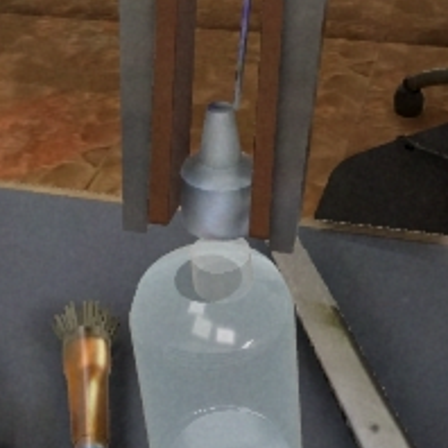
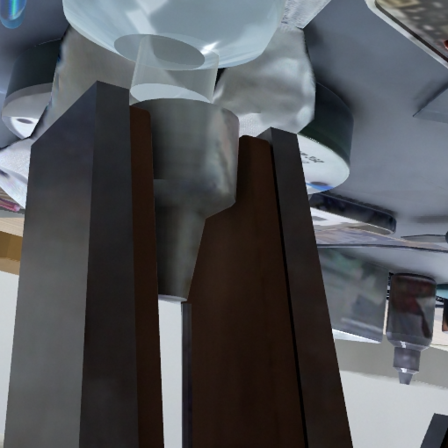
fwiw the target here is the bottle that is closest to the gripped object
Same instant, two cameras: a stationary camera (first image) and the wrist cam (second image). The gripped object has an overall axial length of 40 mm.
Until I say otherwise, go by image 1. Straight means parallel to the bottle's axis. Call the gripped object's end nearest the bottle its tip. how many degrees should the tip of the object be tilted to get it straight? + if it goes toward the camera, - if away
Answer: -5°

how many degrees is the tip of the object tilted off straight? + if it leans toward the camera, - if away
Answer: +5°

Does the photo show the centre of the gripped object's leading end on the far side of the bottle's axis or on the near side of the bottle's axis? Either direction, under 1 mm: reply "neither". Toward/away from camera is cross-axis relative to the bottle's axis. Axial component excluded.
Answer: far side
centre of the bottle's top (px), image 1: [220, 251]
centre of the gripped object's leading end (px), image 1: [220, 217]
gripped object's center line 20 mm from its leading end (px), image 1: [220, 106]
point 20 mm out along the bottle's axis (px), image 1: [211, 146]
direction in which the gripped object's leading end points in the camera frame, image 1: [0.01, 0.94, 0.35]
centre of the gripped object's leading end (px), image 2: [181, 119]
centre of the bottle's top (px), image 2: [170, 99]
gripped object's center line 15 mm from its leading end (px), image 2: [170, 252]
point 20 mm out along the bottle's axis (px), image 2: [140, 268]
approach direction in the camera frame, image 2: [0.19, -0.94, 0.28]
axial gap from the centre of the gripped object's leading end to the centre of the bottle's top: 3.4 mm
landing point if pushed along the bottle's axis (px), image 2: [186, 91]
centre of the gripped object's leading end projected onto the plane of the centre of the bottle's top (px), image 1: [221, 233]

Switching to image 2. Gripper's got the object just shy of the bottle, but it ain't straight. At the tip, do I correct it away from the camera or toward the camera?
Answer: Toward

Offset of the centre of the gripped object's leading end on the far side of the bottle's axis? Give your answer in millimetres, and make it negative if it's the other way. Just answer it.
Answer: -3.9

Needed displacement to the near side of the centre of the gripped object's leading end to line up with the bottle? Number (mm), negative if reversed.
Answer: -3.9
